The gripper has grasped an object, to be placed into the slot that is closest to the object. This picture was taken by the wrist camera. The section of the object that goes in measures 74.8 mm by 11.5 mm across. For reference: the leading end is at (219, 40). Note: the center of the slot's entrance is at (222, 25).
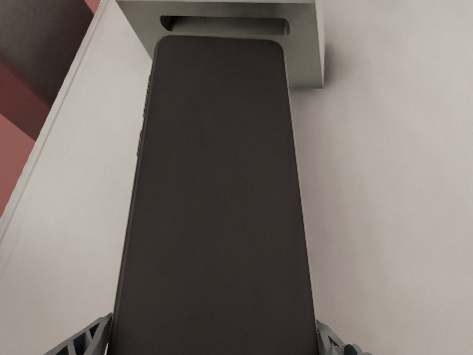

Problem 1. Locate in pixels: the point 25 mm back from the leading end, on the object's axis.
(218, 76)
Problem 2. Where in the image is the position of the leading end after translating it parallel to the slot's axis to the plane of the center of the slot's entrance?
(222, 25)
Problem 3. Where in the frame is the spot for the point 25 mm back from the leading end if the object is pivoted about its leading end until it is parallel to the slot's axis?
(211, 78)
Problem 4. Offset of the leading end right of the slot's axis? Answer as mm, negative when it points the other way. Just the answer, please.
0.1
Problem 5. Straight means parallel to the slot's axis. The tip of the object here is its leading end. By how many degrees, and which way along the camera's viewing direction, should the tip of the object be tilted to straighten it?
8° toward the camera
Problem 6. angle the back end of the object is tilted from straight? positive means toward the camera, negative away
+8°
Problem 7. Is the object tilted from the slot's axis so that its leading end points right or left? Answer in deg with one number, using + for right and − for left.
-9
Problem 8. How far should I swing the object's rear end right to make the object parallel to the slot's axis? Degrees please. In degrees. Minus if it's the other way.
-9
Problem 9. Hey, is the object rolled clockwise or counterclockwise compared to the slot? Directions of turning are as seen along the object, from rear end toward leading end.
Clockwise
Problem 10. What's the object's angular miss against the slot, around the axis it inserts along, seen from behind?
15 degrees clockwise
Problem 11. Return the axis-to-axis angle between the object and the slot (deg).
12 degrees
